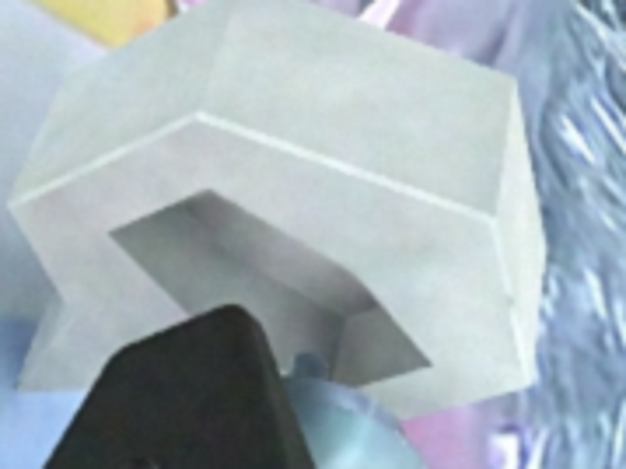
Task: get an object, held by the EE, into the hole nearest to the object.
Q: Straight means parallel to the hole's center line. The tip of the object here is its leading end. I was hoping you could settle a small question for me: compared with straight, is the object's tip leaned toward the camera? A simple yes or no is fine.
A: No
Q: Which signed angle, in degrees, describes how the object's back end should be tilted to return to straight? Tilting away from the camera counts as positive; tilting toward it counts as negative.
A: +2°
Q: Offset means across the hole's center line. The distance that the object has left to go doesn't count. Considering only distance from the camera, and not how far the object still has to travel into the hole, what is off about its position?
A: It is too close to the camera
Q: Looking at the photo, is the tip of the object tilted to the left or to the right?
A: To the left.
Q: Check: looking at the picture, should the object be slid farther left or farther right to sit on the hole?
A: Farther left
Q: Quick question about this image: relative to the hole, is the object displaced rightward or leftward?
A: It's displaced rightward.
